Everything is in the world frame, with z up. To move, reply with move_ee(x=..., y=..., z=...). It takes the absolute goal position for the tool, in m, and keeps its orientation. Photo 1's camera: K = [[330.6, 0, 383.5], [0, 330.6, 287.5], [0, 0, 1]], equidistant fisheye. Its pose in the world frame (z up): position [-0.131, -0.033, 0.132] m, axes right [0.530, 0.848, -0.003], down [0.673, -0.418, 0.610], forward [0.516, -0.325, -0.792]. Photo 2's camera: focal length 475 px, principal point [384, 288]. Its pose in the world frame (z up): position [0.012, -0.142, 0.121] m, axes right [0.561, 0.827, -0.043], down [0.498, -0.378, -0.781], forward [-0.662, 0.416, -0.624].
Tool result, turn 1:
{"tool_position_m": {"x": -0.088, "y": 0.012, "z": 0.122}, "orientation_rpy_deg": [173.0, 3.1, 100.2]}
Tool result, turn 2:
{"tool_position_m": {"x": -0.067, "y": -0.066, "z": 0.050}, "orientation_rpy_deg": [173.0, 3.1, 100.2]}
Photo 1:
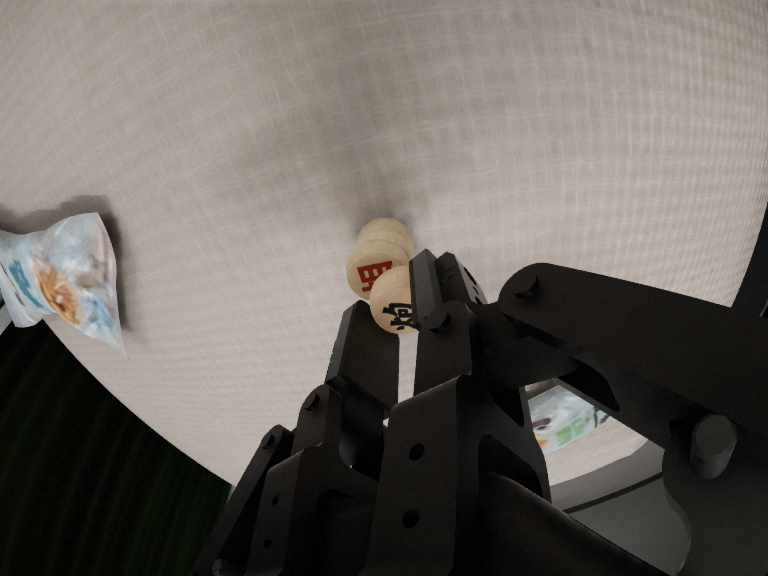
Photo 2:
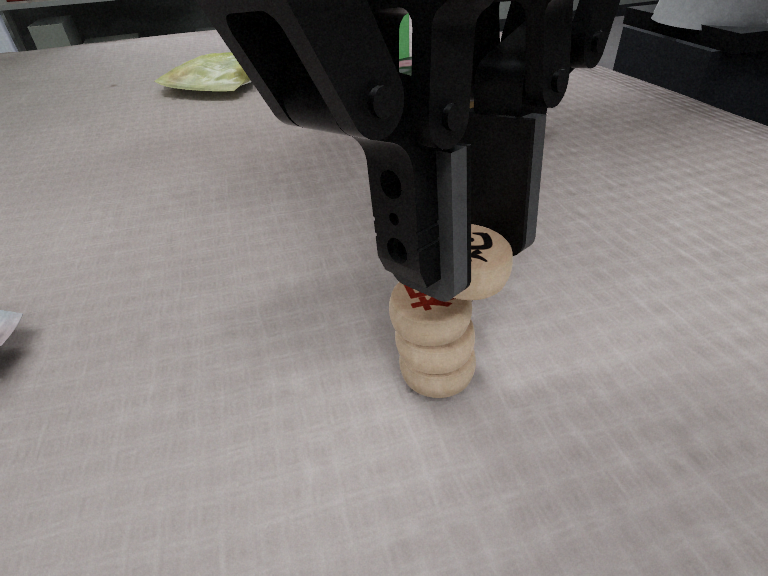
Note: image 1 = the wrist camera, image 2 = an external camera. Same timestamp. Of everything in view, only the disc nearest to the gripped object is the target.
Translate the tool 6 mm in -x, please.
move_ee(x=-0.073, y=-0.066, z=0.050)
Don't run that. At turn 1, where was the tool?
{"x": -0.088, "y": 0.012, "z": 0.122}
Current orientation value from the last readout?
[173.0, 3.1, 100.2]
